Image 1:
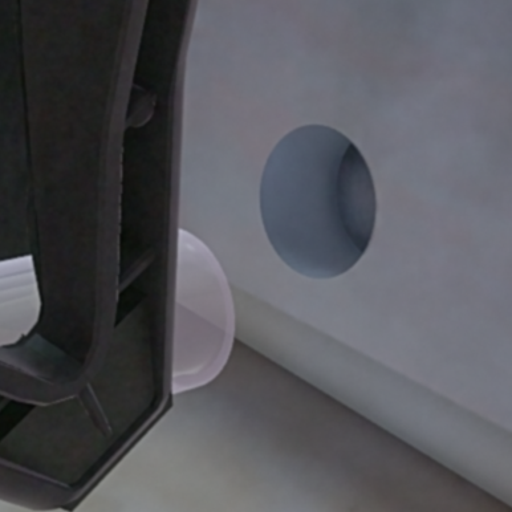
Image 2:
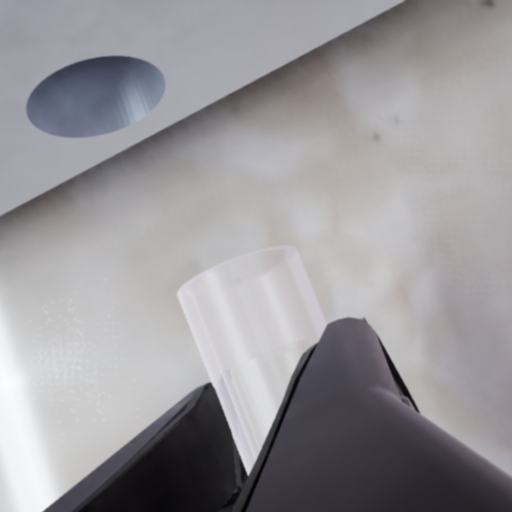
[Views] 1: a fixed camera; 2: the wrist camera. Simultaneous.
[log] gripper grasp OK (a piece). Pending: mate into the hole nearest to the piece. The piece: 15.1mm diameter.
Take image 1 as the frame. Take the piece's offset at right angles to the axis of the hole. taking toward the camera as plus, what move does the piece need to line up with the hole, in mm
-4 mm
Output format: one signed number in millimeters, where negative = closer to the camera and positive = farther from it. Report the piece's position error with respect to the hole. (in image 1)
-4
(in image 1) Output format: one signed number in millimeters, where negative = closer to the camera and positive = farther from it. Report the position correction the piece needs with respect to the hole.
4
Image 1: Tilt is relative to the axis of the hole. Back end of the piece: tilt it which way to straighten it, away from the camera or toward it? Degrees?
Toward the camera, 2°
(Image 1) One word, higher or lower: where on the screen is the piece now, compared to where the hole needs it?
lower
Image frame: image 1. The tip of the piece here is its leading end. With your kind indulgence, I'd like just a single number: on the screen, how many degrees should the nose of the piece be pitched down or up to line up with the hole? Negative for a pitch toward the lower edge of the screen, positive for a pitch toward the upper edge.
-4°
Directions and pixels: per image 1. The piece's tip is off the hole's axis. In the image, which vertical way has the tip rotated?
Up
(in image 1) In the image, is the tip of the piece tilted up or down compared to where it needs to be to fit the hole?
up
